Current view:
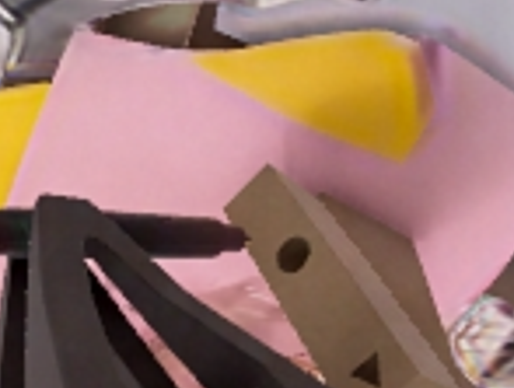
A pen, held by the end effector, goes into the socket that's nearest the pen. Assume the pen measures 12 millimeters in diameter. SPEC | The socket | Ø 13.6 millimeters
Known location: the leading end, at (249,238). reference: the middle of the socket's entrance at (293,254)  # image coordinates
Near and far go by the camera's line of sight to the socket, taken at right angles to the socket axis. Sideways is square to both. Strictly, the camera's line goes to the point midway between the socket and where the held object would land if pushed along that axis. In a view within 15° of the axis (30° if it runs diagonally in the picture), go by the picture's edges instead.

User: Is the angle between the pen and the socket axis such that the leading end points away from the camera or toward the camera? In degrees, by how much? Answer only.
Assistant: 12° away
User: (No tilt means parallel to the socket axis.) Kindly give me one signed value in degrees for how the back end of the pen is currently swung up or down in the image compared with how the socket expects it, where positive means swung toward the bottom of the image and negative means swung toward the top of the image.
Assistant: +17°
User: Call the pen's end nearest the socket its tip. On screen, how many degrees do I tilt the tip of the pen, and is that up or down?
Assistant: 17°, down
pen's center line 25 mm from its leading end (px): (195,237)
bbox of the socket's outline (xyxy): [276, 236, 309, 273]
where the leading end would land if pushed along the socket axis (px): (290,263)
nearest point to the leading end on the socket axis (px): (252,229)
